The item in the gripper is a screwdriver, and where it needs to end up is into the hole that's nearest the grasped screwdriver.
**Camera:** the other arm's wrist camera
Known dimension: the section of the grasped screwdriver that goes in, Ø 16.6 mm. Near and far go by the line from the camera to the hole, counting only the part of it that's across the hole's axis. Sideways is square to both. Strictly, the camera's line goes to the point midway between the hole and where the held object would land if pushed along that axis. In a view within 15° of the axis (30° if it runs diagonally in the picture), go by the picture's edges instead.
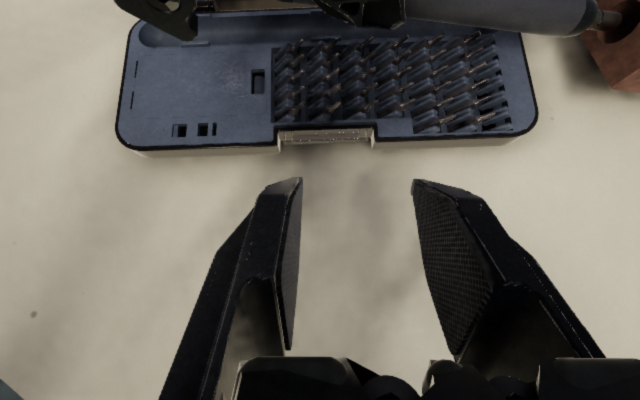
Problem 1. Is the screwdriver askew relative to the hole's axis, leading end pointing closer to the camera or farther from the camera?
closer
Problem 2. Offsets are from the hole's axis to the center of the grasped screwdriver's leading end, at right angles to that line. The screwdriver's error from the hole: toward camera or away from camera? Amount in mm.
Toward camera, 1.8 mm.
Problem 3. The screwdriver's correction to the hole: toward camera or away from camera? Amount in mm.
Away from camera, 1.8 mm.
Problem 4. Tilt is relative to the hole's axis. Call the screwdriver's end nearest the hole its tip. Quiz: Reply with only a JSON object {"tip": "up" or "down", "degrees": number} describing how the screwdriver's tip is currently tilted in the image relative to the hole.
{"tip": "up", "degrees": 2}
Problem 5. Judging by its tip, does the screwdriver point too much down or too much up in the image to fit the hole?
up
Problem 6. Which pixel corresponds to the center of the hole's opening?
(618,22)
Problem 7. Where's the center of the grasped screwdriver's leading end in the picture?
(613,22)
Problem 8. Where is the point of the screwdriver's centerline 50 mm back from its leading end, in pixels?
(516,8)
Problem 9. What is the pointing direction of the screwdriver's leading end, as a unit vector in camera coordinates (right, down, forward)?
[0.98, 0.02, 0.17]
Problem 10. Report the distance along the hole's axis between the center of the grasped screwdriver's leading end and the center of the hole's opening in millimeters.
4.8 mm
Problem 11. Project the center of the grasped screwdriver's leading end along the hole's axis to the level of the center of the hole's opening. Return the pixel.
(621,24)
